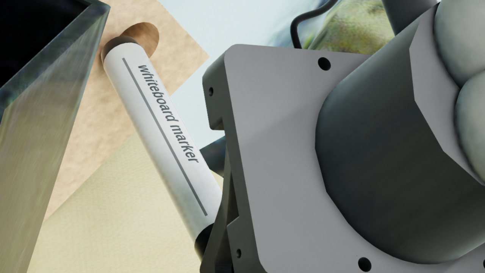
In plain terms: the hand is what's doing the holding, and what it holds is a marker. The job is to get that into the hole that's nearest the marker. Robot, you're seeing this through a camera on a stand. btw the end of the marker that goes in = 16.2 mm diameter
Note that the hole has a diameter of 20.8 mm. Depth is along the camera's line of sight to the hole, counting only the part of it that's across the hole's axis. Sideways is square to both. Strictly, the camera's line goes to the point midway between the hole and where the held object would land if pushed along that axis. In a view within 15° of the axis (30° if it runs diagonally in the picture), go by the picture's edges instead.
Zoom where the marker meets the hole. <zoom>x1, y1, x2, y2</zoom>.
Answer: <zoom>20, 0, 260, 240</zoom>
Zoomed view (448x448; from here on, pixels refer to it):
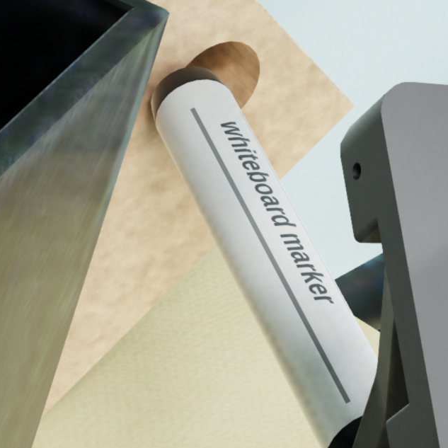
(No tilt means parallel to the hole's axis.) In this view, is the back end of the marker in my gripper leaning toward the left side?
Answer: Yes
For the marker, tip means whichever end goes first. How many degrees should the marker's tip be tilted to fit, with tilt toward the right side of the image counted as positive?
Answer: -11°
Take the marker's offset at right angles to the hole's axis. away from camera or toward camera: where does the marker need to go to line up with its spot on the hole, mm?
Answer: away from camera, 8 mm
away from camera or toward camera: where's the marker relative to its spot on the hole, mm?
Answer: toward camera, 8 mm
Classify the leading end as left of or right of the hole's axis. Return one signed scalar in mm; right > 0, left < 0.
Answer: -5
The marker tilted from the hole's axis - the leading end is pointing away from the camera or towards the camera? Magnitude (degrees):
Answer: 8° away
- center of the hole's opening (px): [215, 86]
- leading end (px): [184, 93]
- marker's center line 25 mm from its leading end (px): [225, 170]
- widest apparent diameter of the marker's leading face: 75 px
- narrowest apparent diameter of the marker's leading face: 56 px
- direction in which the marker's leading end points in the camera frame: [-0.36, -0.63, 0.69]
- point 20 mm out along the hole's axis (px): [270, 140]
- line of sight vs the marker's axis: 42°
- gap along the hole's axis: 3 mm
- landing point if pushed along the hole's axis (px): [176, 85]
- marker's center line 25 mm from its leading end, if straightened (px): [253, 163]
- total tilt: 13°
